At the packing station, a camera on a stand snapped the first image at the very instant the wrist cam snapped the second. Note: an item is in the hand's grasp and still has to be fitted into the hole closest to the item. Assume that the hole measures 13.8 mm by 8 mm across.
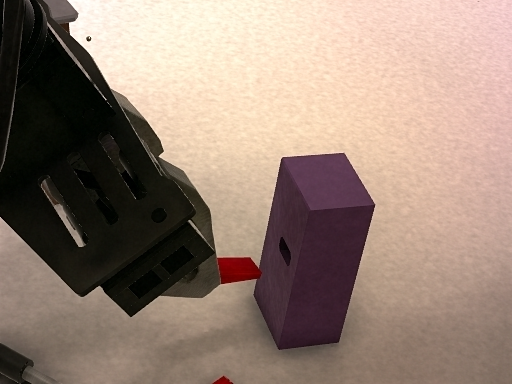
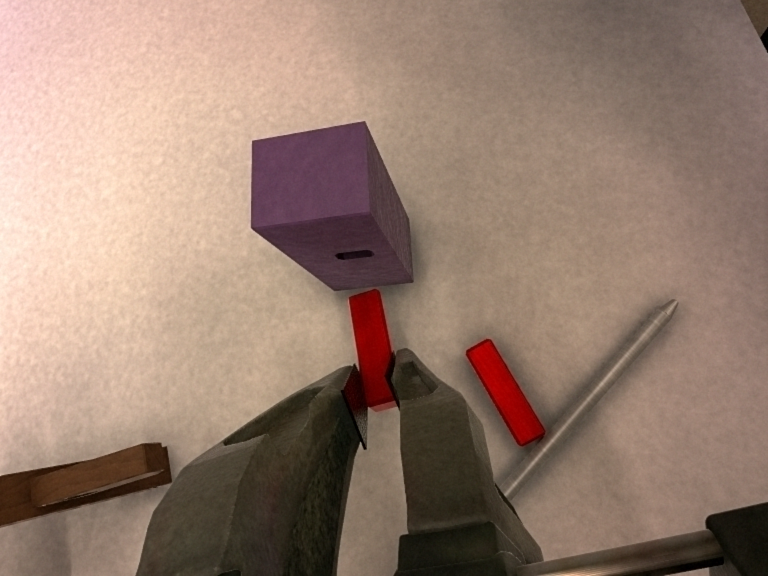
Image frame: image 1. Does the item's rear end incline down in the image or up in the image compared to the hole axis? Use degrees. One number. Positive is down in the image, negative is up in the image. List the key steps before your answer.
Leading end at [256, 267]
10 mm back along its center line: [237, 269]
If it were straight, that would be at [234, 270]
The difference has a component of 0.4 px up in the image
At about 2.32 px/mm, that's 0.4 / 2.32 = 0.2 mm
Its rear end leans asin(0.2 / 10) = 1° that way, so its leading end points down in the image
=> -1
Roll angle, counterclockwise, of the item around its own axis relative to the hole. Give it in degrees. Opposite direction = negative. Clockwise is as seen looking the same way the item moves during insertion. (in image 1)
2
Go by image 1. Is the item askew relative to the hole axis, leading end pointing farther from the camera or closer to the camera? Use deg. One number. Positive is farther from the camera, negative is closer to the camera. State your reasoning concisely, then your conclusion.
Leading end at [256, 267]
10 mm back along its center line: [237, 269]
If it were straight, that would be at [234, 270]
The difference has a component of 2.0 px closer to the camera
At about 0.73 px/mm, that's 2.0 / 0.73 = 2.7 mm
Its rear end leans asin(2.7 / 10) = 16° that way, so its leading end points farther from the camera
=> 16
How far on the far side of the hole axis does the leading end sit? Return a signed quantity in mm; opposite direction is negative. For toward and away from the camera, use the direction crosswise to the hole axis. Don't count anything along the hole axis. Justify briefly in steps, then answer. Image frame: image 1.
Image 1: leading end at [256, 267], hole at [284, 251]
Image 2: leading end at [363, 293], hole at [354, 255]
Let g be the gap along the axis, d the offset away from image 1's camera, and s the offset downward in image 1
s ≈ 5.9 mm
In image 1 it looks 13.1 mm out along the axis: 0.94 g + 0.35 d = 13.1
In image 2 it looks 2.6 mm across the axis (right is positive): -0.54 d + 0.84 s = 2.6
Solving: g = 12.3 mm, d = 4.4 mm
=> 4.4
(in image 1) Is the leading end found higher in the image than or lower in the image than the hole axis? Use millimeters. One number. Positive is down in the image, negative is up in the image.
5.9
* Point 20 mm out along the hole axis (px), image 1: [241, 255]
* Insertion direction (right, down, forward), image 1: [0.94, -0.08, 0.34]
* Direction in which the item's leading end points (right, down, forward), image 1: [0.82, -0.03, 0.58]
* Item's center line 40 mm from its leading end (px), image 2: [385, 400]
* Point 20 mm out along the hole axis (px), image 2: [357, 310]
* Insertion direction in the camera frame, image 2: [-0.05, -0.97, 0.25]
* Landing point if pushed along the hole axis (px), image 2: [362, 260]
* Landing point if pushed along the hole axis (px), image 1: [282, 265]
